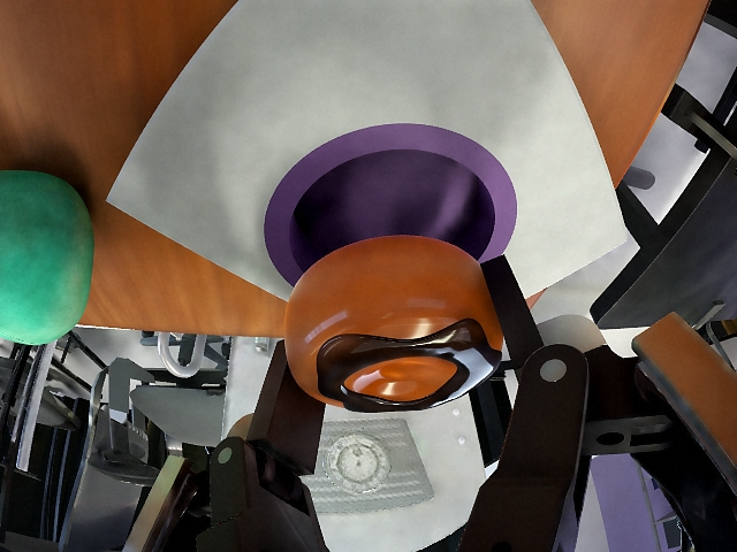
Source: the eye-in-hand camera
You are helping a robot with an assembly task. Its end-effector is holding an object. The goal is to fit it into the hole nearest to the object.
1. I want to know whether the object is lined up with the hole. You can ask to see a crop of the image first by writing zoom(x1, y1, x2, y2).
zoom(160, 30, 560, 430)
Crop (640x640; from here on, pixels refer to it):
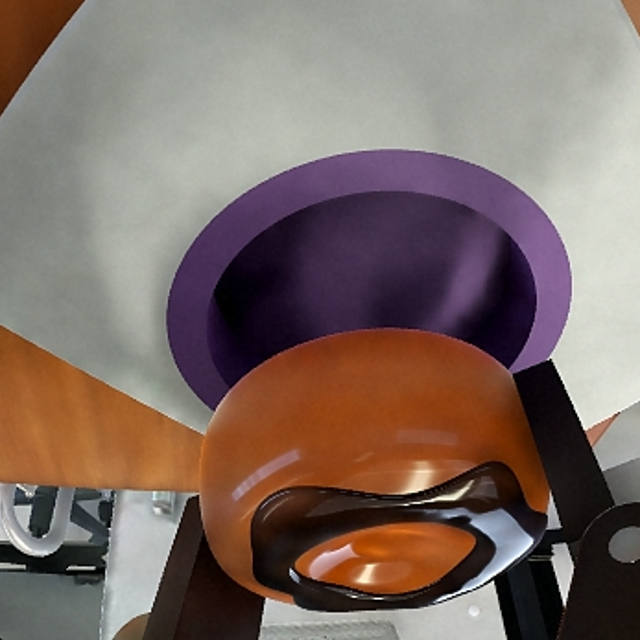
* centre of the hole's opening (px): (375, 335)
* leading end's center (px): (367, 436)
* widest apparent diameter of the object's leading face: 309 px
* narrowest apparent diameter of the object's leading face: 186 px
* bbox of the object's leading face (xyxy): [211, 321, 518, 512]
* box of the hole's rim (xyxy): [207, 190, 536, 434]
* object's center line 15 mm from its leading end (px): (377, 506)
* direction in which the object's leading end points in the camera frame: [-0.08, -0.76, 0.65]
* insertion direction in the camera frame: [-0.09, -0.76, 0.64]
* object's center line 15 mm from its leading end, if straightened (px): (377, 506)
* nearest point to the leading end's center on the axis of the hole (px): (386, 391)
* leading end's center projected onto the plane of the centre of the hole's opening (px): (359, 382)
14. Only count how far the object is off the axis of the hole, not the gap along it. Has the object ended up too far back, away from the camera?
Yes
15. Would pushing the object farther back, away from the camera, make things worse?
Yes
